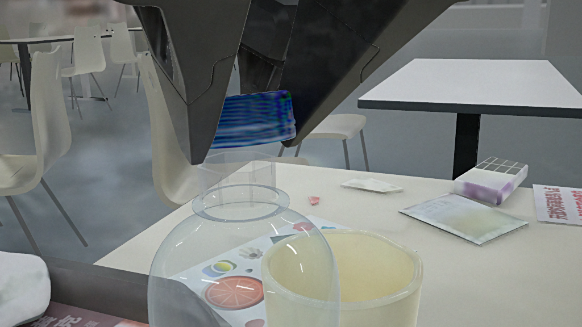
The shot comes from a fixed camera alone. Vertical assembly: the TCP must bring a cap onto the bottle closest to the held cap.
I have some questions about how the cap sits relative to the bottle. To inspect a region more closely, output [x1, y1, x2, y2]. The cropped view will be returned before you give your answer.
[150, 40, 310, 200]
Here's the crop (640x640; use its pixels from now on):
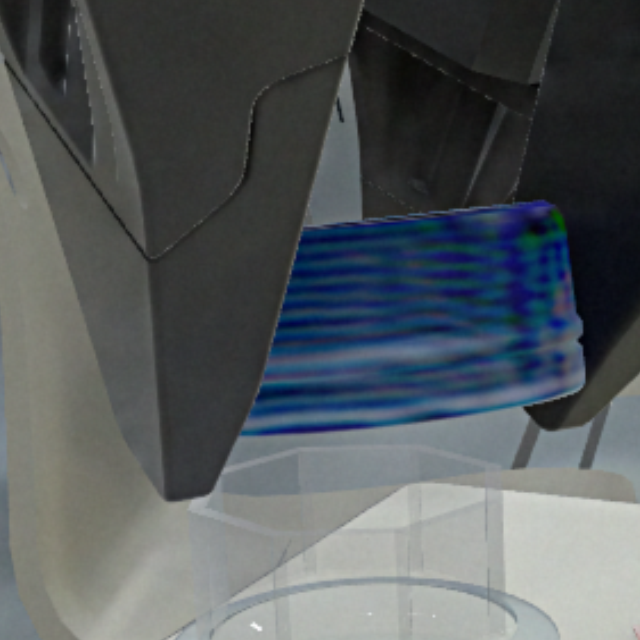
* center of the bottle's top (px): (348, 486)
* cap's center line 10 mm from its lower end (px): (378, 287)
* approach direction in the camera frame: [0.02, 0.95, 0.30]
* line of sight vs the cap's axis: 85°
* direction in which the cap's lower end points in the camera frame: [0.11, 0.98, 0.14]
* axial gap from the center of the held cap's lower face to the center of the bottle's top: 7 mm
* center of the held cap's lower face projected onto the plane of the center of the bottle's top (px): (396, 485)
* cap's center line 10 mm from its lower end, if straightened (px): (388, 289)
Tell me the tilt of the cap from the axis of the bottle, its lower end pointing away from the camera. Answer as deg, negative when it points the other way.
-9
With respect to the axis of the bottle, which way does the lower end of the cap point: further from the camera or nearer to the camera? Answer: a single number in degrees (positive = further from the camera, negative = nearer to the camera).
-9
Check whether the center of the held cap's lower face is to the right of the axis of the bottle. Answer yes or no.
yes
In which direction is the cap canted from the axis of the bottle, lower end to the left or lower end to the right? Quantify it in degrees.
4° right
